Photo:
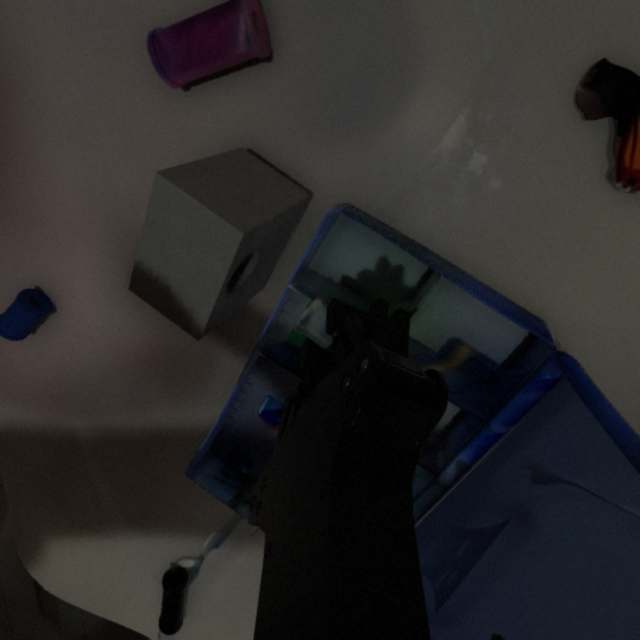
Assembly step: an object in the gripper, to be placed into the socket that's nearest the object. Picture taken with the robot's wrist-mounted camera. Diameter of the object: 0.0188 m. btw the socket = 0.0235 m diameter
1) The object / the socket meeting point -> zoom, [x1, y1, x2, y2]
[200, 220, 370, 390]
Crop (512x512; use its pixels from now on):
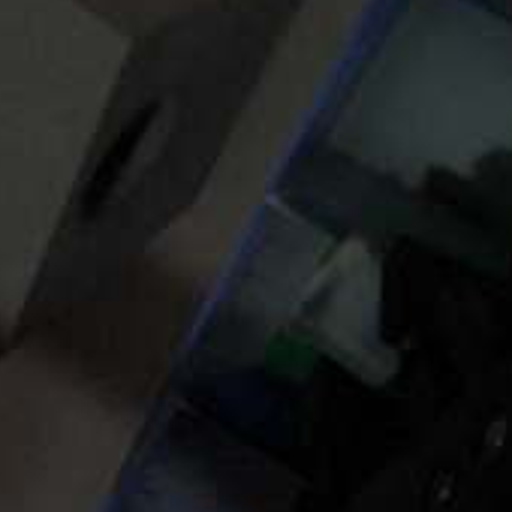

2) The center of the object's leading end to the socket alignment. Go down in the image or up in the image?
down
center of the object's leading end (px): [320, 279]
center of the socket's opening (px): [131, 157]
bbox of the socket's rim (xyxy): [80, 91, 179, 221]
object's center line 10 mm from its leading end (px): [374, 317]
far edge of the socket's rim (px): [147, 168]
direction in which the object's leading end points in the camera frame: [-0.82, -0.57, 0.06]
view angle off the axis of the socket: 75 degrees
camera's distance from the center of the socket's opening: 20.4 cm
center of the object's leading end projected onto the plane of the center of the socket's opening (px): [142, 151]
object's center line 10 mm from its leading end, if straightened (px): [374, 318]
